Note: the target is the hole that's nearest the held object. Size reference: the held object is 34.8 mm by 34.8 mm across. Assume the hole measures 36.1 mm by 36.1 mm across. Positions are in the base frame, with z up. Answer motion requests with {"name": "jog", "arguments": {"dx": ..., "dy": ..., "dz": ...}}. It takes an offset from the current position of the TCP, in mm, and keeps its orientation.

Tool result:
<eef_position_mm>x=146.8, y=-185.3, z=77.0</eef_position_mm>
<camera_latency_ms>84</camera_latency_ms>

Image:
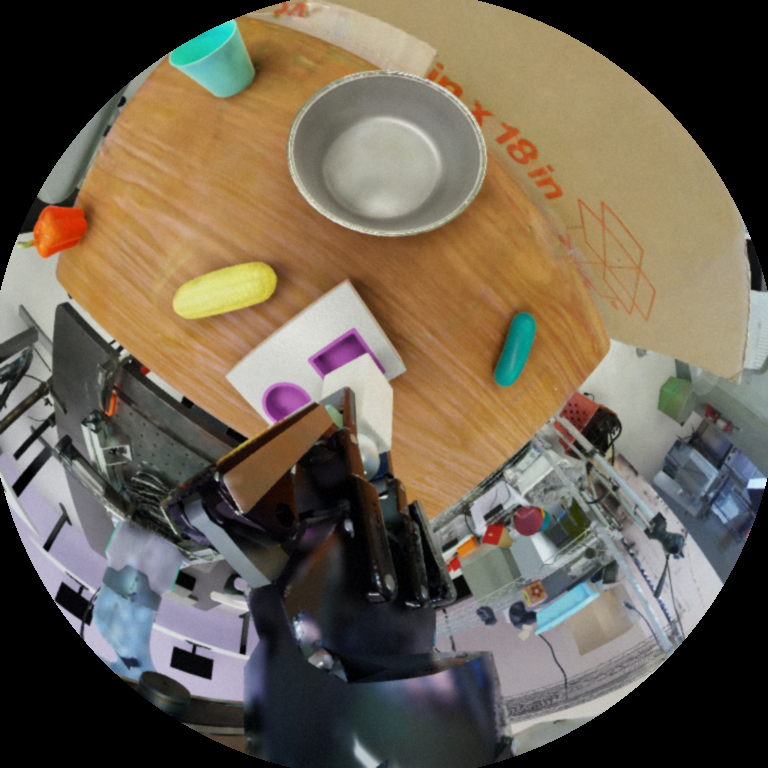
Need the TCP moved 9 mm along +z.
{"name": "jog", "arguments": {"dx": 0.0, "dy": 0.0, "dz": 9.0}}
